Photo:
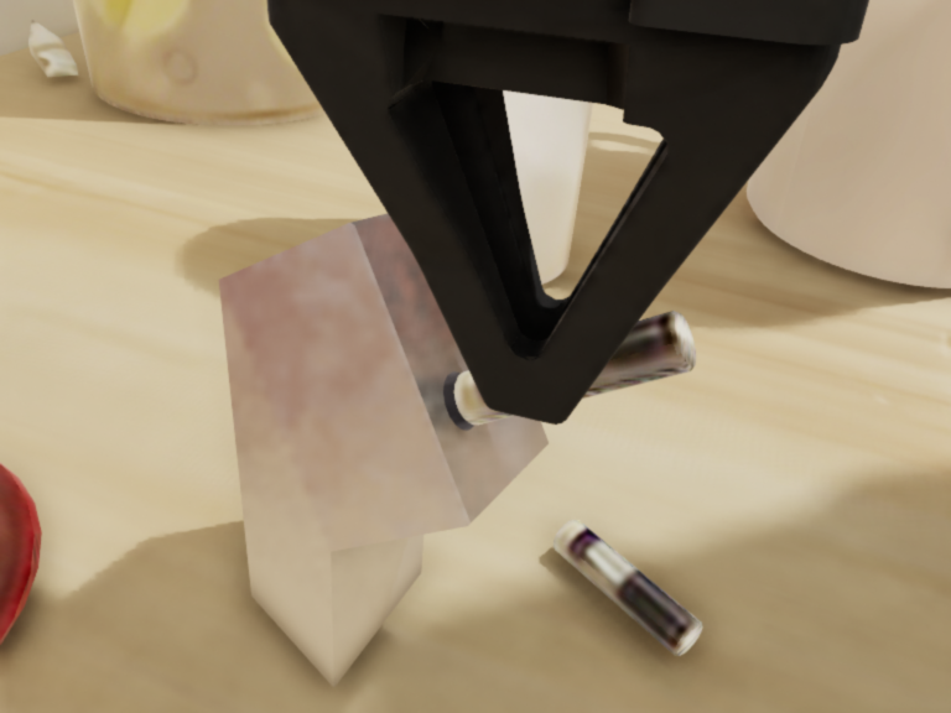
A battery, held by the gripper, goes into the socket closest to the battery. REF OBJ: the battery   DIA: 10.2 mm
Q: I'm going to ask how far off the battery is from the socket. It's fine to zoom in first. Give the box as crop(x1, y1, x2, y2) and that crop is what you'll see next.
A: crop(390, 340, 520, 470)
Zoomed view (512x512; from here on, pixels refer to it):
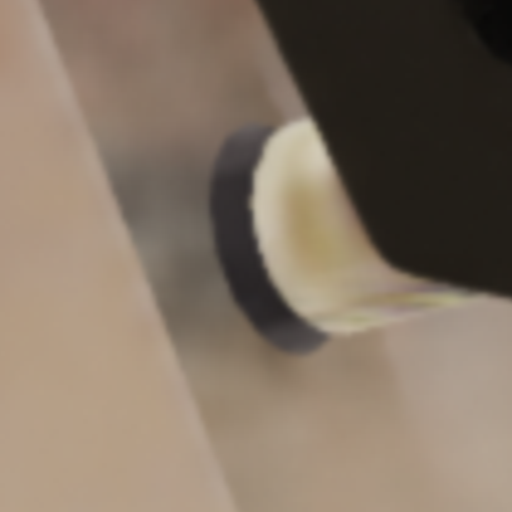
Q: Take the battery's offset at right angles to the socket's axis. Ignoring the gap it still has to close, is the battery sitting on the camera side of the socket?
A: No
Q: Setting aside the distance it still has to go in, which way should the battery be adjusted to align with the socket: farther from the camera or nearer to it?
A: Nearer
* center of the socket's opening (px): [278, 238]
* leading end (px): [291, 235]
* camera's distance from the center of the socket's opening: 16.1 cm
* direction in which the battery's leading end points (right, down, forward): [-0.83, 0.25, 0.49]
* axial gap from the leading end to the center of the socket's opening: 0.3 mm
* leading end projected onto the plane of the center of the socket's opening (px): [287, 237]
